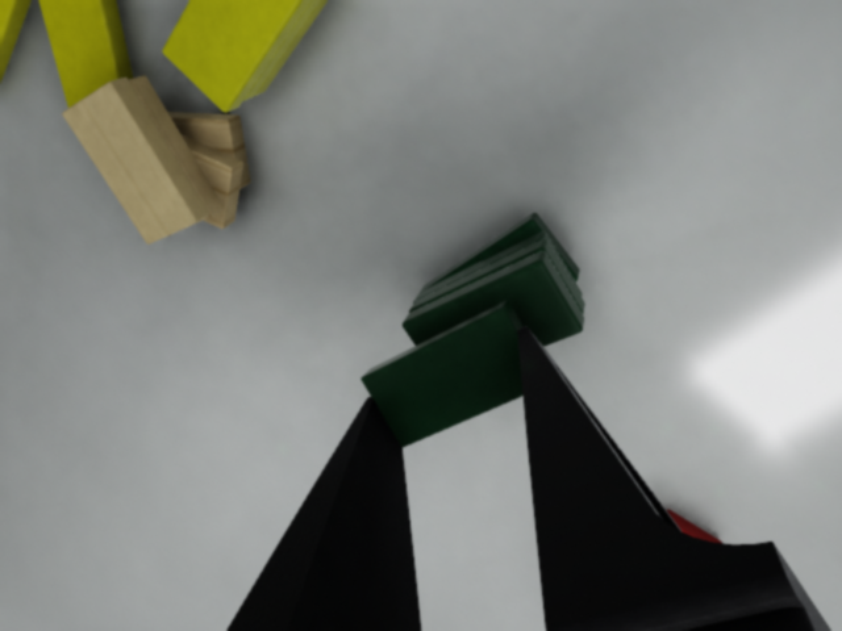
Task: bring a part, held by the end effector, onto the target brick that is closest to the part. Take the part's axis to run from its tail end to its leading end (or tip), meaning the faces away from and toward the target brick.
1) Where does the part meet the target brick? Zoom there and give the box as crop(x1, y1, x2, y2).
crop(250, 190, 630, 570)
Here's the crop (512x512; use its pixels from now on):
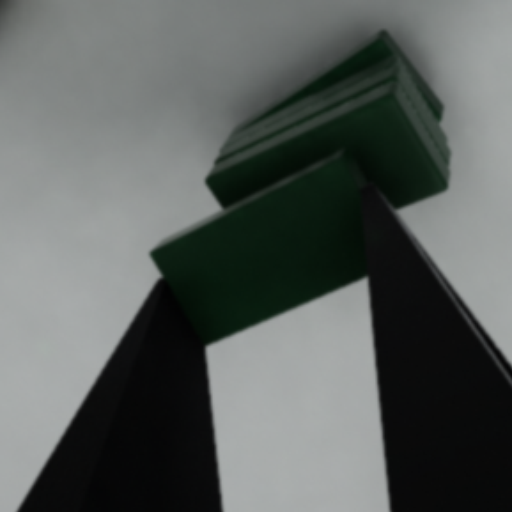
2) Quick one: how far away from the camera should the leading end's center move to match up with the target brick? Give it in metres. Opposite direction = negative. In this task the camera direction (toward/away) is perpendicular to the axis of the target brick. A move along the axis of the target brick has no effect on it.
-0.0113
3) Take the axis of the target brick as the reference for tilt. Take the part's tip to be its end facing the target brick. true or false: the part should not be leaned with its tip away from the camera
true
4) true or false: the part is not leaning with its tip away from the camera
false
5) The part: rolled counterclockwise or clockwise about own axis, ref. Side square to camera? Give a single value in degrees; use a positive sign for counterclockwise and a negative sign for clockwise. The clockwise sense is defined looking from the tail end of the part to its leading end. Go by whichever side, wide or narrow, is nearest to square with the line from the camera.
-29
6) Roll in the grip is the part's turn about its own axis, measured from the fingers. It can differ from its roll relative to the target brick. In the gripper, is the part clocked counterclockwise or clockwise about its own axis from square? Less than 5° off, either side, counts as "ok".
ok
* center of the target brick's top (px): [319, 186]
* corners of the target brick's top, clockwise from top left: [200, 181], [391, 92], [451, 192], [258, 266]
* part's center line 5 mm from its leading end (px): [271, 254]
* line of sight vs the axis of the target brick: 33°
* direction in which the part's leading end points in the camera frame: [0.29, -0.29, 0.91]
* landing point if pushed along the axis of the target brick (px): [286, 225]
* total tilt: 12°
